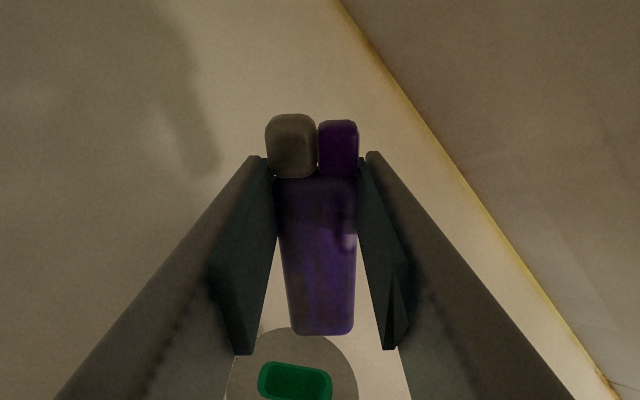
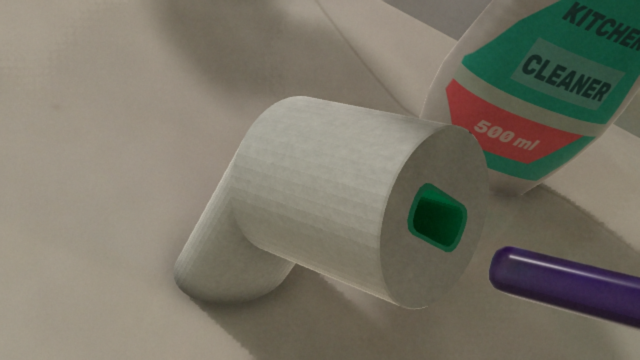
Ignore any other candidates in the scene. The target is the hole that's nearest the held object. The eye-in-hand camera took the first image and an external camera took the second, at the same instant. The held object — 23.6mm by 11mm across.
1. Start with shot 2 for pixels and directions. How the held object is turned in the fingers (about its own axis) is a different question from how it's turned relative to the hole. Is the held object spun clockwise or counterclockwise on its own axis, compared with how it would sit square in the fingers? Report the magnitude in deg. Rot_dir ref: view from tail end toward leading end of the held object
0°
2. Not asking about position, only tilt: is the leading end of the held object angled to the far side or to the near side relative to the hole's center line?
Near side
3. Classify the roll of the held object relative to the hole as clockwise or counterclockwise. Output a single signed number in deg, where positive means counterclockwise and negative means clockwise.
3
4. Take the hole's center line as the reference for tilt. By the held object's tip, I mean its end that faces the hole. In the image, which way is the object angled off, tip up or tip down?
Tip down
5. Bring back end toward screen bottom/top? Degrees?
Toward screen bottom, 4°
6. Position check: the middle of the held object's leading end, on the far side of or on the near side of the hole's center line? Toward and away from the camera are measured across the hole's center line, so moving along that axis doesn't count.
Near side
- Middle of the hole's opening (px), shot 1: (295, 383)
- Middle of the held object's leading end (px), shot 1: (322, 327)
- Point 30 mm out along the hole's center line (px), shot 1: (311, 331)
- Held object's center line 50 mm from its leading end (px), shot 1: (317, 219)
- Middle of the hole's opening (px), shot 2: (439, 219)
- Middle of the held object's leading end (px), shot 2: (495, 267)
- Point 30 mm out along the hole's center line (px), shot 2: (540, 249)
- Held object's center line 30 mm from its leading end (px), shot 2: (625, 301)
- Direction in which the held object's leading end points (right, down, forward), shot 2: [-0.87, -0.20, 0.44]
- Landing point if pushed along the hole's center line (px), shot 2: (418, 242)
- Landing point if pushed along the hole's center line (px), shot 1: (310, 365)
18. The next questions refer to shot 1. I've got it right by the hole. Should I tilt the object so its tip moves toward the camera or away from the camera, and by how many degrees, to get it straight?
Tip toward the camera, 8°
